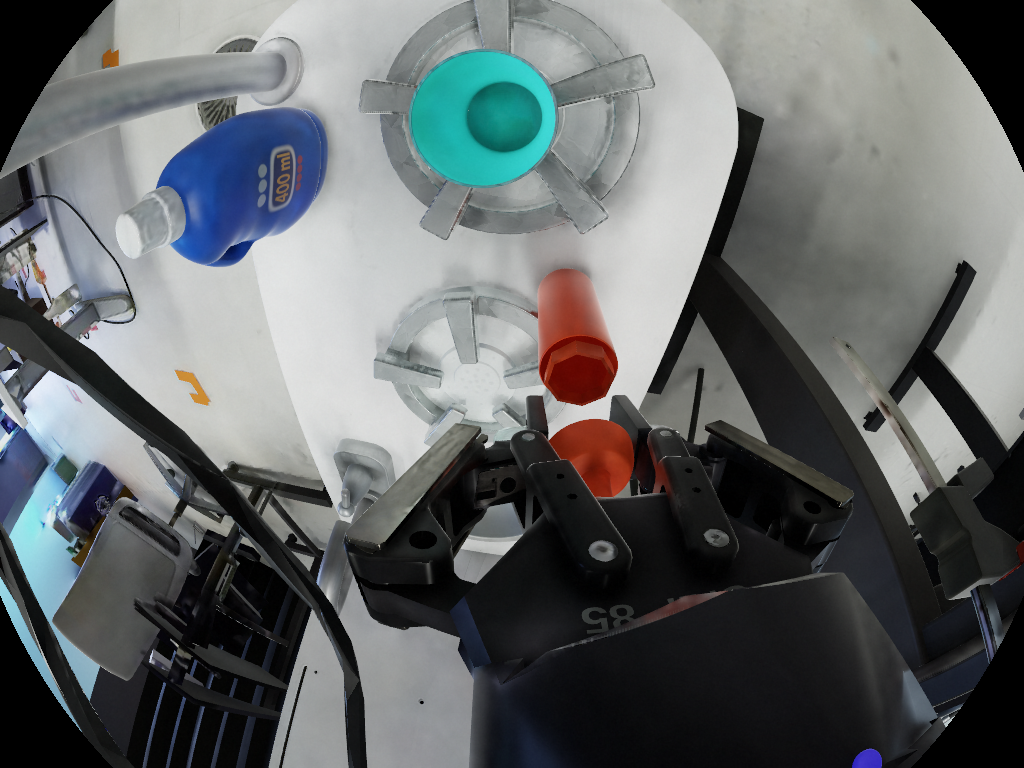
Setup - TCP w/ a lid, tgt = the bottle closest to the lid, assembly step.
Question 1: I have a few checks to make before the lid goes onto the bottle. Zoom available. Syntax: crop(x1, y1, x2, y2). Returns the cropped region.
crop(470, 280, 700, 510)
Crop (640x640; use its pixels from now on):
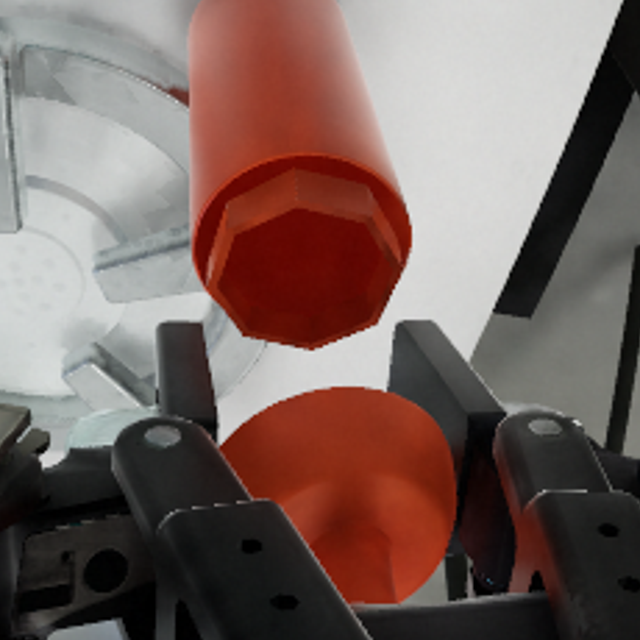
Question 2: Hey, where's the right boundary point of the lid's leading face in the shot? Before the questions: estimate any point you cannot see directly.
(451, 469)
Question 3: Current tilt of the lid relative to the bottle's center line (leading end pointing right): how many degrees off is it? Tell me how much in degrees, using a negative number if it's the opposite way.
-8
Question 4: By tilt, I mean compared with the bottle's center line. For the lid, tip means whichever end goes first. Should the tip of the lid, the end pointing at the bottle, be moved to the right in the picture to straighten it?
Yes
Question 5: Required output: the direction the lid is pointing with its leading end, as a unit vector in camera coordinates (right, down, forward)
[-0.02, -0.50, 0.87]
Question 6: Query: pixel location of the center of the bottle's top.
(304, 279)
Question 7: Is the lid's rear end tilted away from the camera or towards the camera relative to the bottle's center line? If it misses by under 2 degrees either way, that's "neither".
Towards
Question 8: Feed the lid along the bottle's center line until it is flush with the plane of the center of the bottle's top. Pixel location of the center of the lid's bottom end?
(317, 340)
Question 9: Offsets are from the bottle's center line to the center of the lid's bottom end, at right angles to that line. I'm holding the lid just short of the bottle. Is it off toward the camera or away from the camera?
It's off away from the camera.
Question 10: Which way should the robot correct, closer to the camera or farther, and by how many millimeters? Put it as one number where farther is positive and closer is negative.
-12.6 mm
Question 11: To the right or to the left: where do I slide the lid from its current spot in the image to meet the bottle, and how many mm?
To the left, 1.4 mm
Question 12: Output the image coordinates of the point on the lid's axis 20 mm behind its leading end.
(354, 595)
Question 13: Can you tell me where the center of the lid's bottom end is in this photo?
(327, 490)
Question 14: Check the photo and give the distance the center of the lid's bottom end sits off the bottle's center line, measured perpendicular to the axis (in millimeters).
12.7 mm
